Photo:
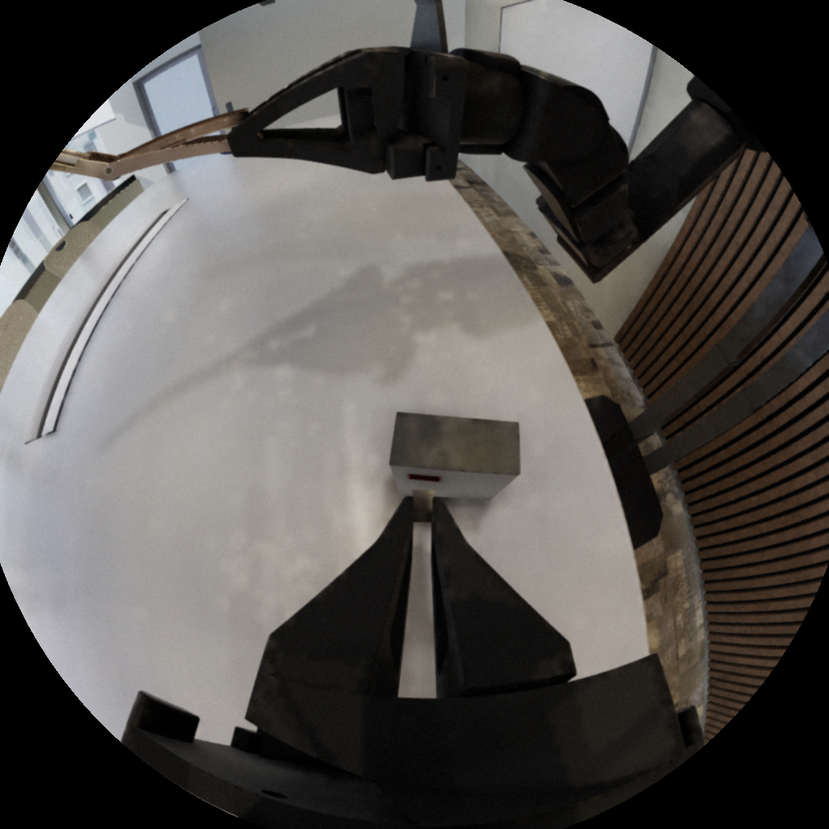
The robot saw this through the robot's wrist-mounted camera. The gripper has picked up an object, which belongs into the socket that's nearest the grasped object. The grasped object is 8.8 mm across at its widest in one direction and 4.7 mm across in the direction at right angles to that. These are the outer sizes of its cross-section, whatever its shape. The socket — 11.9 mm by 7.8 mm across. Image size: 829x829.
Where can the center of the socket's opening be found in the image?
[424, 477]

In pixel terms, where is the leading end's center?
[423, 489]

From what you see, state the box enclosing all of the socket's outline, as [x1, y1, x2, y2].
[409, 473, 439, 481]

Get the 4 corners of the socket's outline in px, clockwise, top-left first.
[409, 473], [439, 476], [438, 481], [409, 478]

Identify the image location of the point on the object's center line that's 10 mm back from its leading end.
[422, 515]

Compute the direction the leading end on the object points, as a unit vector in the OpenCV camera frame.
[0.02, -0.98, 0.18]

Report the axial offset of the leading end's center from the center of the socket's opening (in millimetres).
5.3 mm

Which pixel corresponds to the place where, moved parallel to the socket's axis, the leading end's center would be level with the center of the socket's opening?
[424, 476]

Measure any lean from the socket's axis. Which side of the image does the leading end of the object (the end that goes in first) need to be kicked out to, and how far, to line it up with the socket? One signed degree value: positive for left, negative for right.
-5°

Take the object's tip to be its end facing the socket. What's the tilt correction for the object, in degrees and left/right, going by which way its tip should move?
5° right

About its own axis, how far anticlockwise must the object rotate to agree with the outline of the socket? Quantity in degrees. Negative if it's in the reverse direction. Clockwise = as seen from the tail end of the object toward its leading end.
0

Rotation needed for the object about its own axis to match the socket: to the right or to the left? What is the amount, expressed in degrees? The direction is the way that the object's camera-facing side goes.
0°

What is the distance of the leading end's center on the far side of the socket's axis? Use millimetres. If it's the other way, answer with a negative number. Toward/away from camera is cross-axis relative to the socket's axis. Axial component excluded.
-2.6

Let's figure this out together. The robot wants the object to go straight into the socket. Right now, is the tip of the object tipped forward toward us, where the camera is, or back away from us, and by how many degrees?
Forward toward us, 16 degrees.

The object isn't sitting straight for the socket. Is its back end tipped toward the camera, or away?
Away

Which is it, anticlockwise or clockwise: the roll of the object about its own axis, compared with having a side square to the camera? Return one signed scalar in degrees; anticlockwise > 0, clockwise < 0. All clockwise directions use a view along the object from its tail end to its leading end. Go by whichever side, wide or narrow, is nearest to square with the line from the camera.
0
